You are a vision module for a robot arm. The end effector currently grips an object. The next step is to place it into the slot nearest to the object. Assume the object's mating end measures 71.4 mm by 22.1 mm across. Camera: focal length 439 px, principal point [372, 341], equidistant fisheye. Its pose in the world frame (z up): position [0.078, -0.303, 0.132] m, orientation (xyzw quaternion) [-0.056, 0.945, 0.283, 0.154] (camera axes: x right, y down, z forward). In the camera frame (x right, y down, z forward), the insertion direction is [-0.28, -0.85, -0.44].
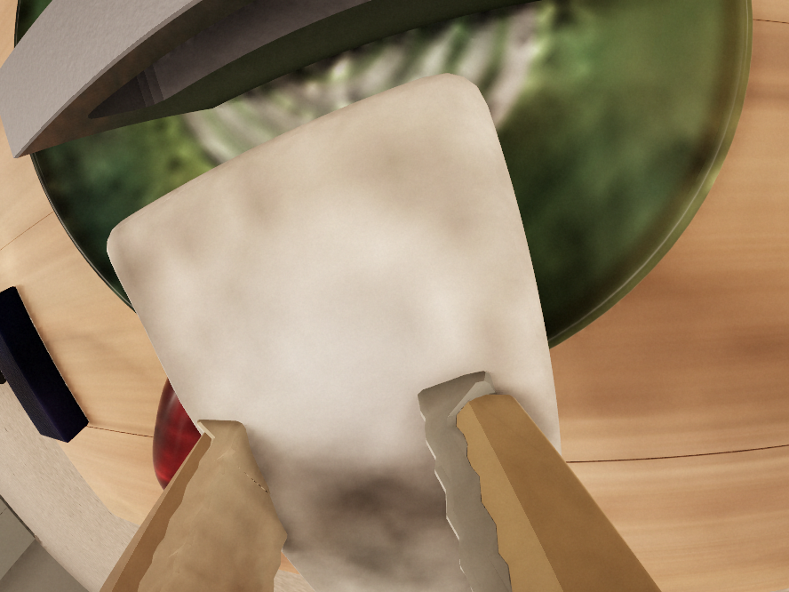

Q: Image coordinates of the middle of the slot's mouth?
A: [239, 37]
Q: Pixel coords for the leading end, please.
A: [262, 146]
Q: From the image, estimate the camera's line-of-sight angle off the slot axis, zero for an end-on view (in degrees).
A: 73
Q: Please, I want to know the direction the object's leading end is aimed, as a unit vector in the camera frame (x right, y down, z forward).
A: [-0.34, -0.88, -0.34]
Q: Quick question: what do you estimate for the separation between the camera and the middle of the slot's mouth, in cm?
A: 8.6 cm
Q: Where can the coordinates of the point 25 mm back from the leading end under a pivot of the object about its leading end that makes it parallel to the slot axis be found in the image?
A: [309, 280]
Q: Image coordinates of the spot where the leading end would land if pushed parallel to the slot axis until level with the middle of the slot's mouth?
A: [223, 31]
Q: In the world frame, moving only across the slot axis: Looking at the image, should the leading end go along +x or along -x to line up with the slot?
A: +x
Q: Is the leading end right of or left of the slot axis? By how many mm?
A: 2.3 mm left
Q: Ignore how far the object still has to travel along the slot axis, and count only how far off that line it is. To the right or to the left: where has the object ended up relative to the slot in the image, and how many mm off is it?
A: To the left, 2.3 mm
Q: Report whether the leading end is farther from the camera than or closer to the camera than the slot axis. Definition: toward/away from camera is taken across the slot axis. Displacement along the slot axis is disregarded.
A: Closer
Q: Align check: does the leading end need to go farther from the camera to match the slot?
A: Yes
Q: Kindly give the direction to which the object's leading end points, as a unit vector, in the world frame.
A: [0.40, -0.91, -0.08]
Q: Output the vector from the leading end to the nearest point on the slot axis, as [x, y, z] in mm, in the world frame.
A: [1.6, 0.5, -6.9]
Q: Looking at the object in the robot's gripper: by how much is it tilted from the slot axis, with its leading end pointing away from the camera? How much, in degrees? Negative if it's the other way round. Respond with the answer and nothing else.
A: 6
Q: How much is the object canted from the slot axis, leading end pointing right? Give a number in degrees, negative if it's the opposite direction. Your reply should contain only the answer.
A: -2
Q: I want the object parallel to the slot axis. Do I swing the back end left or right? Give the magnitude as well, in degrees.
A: 2 deg left
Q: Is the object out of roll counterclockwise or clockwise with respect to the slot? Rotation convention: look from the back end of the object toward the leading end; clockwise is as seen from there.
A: Clockwise
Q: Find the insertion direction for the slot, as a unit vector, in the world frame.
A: [0.32, -0.95, 0.00]
